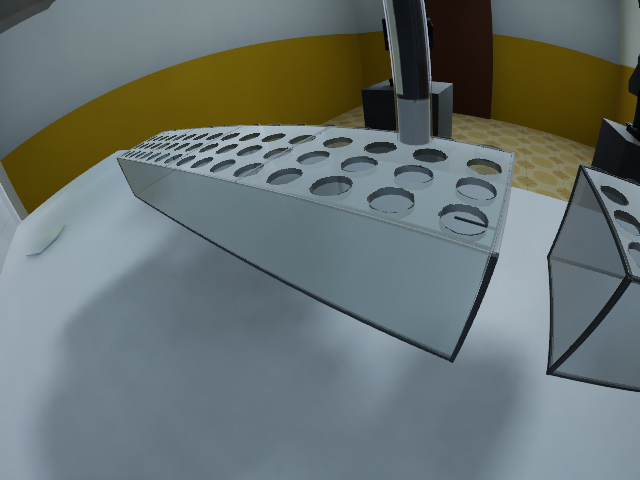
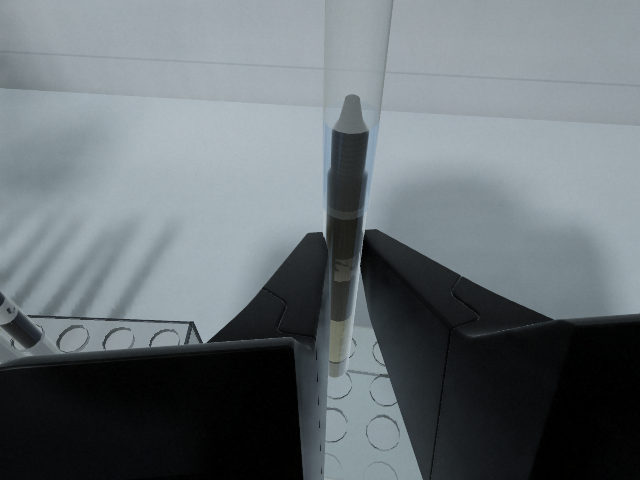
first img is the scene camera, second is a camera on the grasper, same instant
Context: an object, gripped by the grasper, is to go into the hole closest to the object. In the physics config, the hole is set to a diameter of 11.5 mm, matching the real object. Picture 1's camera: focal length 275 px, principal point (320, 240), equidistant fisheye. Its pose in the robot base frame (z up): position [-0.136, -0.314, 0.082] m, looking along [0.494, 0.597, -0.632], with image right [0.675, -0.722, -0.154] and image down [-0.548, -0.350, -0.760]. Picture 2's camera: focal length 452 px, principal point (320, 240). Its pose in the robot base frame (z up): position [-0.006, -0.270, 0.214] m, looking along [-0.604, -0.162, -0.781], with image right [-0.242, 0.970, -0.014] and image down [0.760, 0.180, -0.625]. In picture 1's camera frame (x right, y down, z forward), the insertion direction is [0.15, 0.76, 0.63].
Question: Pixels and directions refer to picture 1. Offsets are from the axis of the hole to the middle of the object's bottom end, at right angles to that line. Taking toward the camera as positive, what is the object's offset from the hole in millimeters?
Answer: 1.8 mm
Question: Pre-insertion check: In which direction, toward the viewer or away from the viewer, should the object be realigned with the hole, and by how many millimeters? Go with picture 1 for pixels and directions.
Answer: Away from the viewer, 1.8 mm
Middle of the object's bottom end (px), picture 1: (414, 140)
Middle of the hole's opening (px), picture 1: (413, 174)
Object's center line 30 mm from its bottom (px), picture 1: (406, 26)
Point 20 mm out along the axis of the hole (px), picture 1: (413, 106)
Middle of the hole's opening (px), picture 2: (336, 382)
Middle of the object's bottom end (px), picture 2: (334, 366)
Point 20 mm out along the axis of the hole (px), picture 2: (337, 360)
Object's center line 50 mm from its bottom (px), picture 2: (339, 292)
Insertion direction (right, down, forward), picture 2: [0.01, 0.62, 0.78]
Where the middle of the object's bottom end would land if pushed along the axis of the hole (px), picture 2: (334, 378)
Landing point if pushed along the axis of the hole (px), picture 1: (414, 176)
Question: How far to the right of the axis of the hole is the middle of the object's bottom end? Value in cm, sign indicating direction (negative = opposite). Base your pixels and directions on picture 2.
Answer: -0.07
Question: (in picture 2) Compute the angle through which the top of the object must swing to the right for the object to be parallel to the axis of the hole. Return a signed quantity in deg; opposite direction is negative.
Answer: -1
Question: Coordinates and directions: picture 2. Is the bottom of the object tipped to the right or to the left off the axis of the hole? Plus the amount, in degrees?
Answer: Left, 1°
